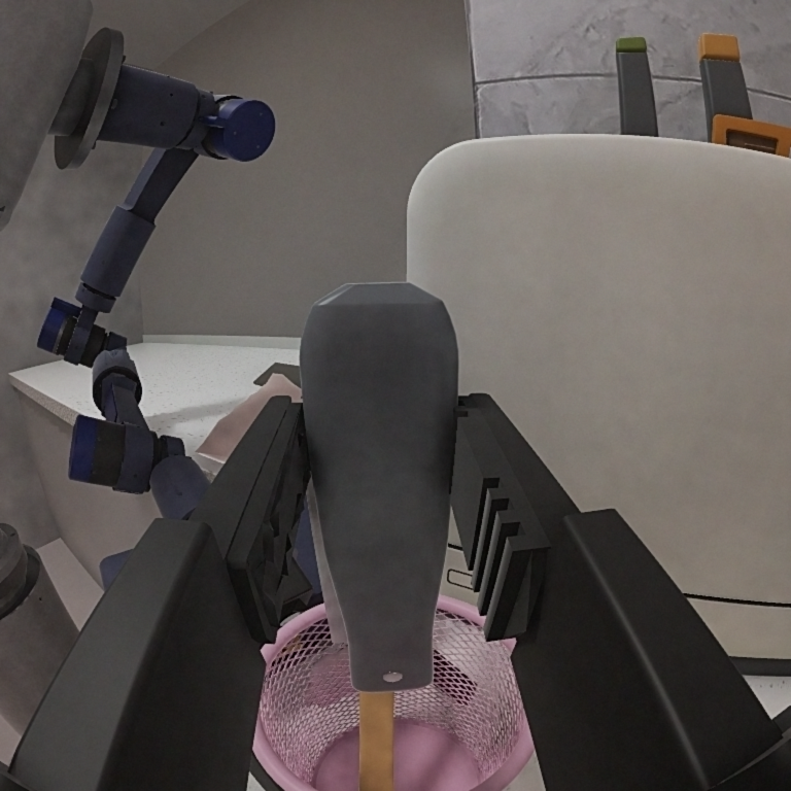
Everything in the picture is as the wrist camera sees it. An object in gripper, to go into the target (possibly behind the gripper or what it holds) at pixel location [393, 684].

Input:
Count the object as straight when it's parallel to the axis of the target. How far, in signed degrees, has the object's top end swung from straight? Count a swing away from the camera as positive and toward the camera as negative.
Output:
-3°
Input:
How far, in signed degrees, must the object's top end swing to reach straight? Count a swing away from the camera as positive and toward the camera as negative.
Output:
+3°
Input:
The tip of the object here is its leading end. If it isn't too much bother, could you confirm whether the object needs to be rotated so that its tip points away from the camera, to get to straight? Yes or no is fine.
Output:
No
